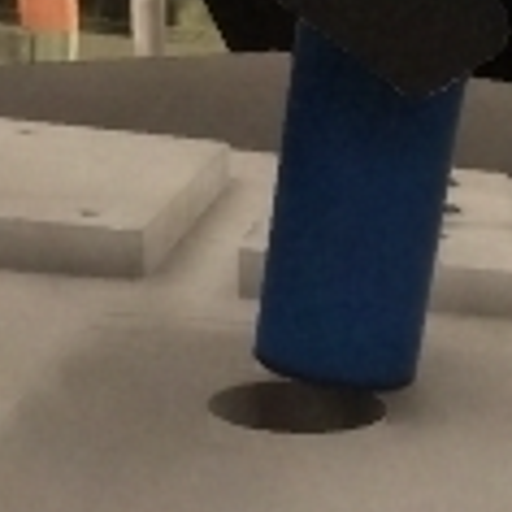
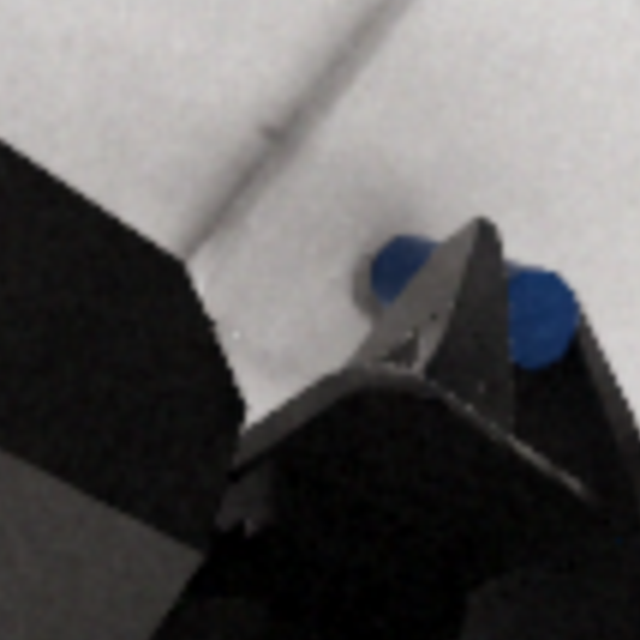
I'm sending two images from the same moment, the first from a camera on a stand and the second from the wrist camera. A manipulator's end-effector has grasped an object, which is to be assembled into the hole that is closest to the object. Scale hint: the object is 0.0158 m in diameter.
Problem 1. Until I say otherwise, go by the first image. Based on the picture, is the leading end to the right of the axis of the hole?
yes

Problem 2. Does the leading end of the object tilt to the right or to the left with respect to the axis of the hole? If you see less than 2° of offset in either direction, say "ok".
left

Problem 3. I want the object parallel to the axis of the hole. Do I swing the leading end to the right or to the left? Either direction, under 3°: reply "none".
right

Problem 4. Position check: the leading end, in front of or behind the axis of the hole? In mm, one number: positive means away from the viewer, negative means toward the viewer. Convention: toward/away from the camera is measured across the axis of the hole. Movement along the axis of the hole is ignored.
+0.5

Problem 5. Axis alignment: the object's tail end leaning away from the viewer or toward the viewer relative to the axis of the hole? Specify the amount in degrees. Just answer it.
1° away
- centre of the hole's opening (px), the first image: (299, 404)
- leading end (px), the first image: (335, 370)
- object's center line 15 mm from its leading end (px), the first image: (357, 225)
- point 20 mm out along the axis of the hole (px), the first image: (302, 208)
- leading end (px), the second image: (406, 273)
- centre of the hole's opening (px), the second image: (391, 284)
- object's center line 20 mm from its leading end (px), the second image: (451, 289)
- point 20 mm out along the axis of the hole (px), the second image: (430, 313)
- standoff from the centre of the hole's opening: 3.7 mm
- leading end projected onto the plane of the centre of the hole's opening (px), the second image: (399, 269)
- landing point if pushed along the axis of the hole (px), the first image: (334, 404)
